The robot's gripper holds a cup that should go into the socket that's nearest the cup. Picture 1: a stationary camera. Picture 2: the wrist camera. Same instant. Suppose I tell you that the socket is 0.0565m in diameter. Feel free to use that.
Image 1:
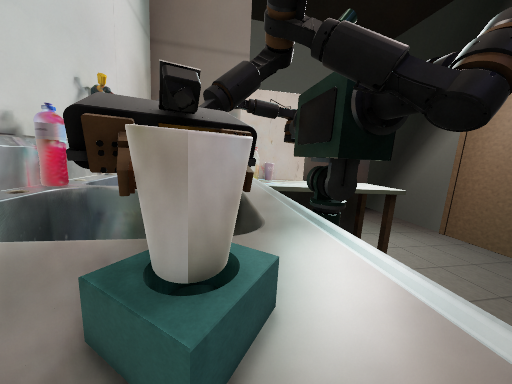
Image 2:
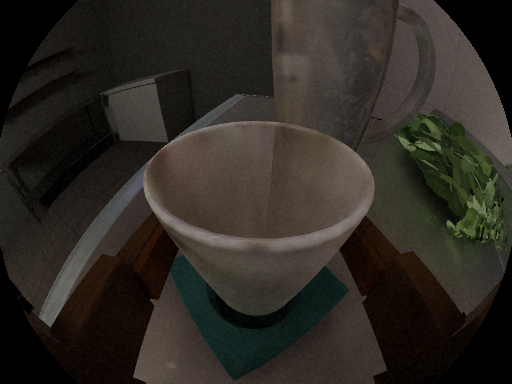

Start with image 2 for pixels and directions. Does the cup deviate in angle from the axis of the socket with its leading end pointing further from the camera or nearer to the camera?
nearer
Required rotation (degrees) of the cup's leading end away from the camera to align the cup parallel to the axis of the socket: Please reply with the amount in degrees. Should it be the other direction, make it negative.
6
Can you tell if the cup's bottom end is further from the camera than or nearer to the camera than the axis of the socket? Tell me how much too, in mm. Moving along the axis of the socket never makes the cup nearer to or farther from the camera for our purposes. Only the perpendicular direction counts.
further, 0.2 mm
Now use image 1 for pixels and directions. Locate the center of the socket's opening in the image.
[194, 265]
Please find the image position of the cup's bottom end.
[191, 259]
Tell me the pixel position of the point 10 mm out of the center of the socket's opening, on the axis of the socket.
[194, 250]
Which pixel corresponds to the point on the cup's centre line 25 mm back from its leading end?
[192, 221]
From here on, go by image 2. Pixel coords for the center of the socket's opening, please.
[253, 282]
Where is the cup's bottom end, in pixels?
[256, 279]
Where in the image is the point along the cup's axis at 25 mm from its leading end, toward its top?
[256, 256]
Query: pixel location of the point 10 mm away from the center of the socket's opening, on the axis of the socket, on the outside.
[253, 276]
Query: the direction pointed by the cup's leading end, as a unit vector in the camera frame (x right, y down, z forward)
[-0.01, 0.79, 0.61]
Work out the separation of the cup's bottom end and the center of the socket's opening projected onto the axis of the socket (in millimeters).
4.7 mm
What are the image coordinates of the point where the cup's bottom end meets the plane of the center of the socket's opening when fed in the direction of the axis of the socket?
[256, 281]
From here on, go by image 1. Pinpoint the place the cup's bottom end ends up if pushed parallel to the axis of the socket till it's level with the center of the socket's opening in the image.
[191, 266]
